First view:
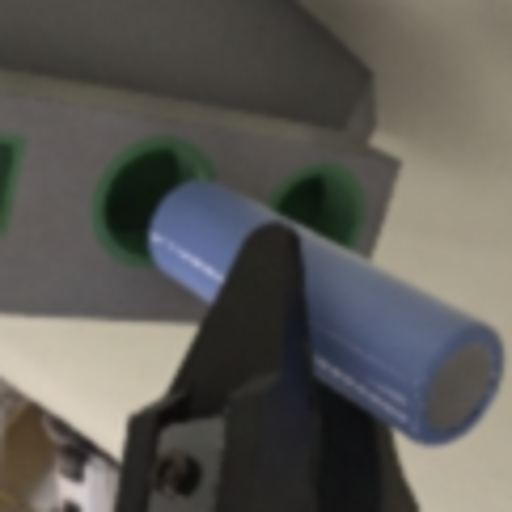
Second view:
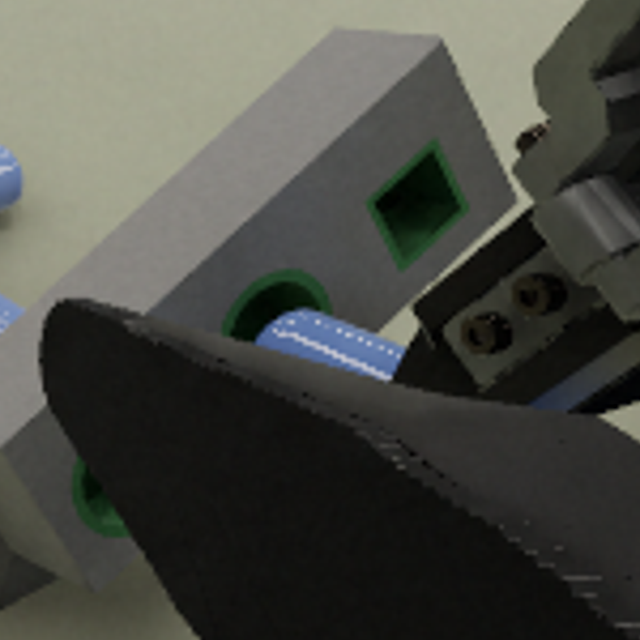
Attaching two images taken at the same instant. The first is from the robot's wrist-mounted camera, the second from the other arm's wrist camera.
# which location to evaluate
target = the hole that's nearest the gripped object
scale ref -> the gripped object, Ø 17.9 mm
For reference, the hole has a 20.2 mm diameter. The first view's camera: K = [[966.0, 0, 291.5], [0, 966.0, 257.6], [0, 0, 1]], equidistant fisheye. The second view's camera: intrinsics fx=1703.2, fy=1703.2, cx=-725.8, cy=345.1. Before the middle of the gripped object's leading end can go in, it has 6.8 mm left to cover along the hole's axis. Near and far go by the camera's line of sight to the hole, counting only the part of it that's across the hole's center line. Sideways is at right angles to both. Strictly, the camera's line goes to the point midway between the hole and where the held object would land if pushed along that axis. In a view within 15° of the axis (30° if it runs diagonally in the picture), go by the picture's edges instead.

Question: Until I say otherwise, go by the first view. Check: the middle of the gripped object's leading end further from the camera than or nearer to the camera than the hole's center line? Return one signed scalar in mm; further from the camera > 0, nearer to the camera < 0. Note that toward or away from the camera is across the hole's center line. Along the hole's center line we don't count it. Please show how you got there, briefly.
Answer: The first view: leading end at (191, 227), hole at (156, 203)
The second view: leading end at (286, 356), hole at (275, 337)
Let g be the gap along the axis, d the offset away from the first view's camera, and s the offset downward in the first view
s ≈ -0.6 mm
In the first view it looks 7.3 mm out along the axis: 0.52 g + 0.85 d = 7.3
In the second view it looks 2.6 mm out along the axis: 0.75 g - 0.59 d - 0.31 s = 2.6
Solving: g = 6.7 mm, d = 4.5 mm
=> +4.5
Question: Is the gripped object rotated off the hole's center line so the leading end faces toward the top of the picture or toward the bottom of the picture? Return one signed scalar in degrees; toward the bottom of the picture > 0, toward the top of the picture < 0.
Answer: +5
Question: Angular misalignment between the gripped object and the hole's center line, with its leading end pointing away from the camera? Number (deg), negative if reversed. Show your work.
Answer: If it were straight, the gripped object would be seen about 34° from end-on
It's seen about 38° from end-on
Its back end leans 38 - 34 = 4° further from the camera, so its leading end points nearer to the camera
=> -4
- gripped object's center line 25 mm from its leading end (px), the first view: (275, 278)
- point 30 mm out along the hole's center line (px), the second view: (428, 382)
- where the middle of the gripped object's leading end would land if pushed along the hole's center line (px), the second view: (254, 347)
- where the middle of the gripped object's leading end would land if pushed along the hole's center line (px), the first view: (174, 214)
